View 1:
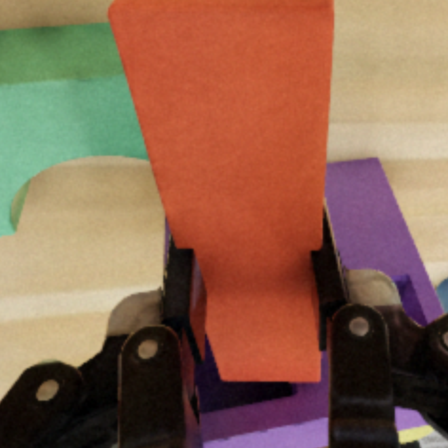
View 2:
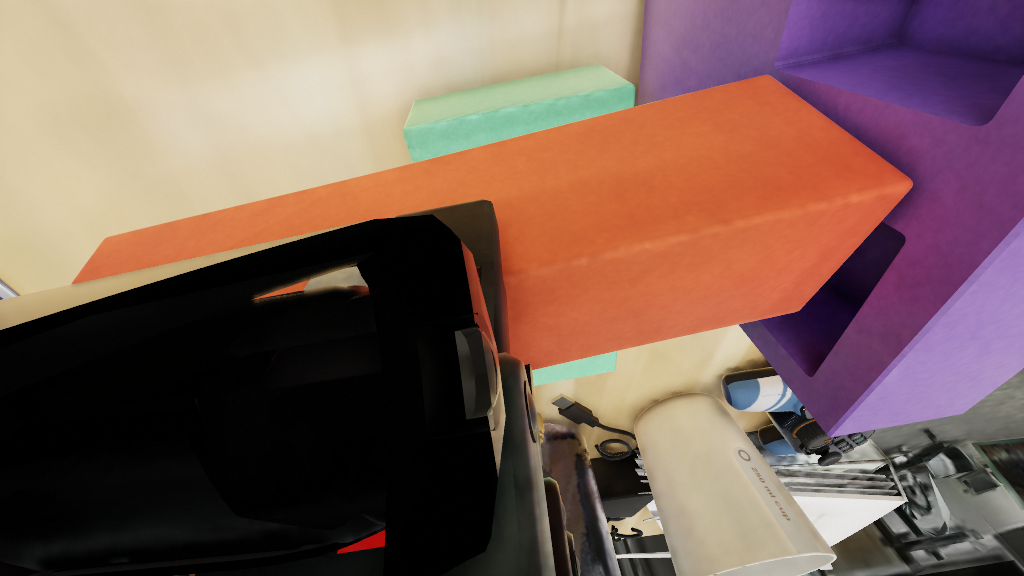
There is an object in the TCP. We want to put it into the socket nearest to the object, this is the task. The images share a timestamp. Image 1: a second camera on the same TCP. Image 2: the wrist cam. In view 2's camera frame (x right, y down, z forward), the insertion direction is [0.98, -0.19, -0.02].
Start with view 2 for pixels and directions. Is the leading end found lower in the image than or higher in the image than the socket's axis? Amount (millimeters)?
Higher, 14 mm
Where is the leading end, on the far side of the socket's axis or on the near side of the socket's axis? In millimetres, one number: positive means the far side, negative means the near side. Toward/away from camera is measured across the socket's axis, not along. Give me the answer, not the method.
-6
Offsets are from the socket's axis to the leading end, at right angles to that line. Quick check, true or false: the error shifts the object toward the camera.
True
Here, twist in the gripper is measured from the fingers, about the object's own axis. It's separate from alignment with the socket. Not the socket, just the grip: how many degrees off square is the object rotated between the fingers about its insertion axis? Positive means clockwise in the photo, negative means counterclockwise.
8°
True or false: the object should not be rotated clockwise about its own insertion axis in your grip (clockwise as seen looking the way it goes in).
True
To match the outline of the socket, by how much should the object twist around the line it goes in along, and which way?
Anticlockwise, 12°.
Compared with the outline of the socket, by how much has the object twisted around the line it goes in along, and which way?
Clockwise, 12°.
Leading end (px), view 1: (274, 332)
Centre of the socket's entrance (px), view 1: (238, 349)
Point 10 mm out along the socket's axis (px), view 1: (236, 337)
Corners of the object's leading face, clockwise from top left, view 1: (233, 287), (321, 289), (321, 384), (220, 381)
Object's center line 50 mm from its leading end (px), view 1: (267, 262)
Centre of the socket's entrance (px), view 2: (780, 259)
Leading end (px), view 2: (786, 197)
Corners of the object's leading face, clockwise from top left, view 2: (769, 71), (926, 180), (801, 312), (716, 205)
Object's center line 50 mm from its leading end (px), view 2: (563, 249)
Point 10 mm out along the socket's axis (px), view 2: (738, 267)
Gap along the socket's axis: 1 mm
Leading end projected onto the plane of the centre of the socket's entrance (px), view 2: (790, 196)
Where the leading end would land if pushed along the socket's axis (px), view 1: (274, 333)
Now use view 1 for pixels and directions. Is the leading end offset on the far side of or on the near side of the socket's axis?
Far side
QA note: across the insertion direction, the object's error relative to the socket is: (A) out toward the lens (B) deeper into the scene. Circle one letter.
B
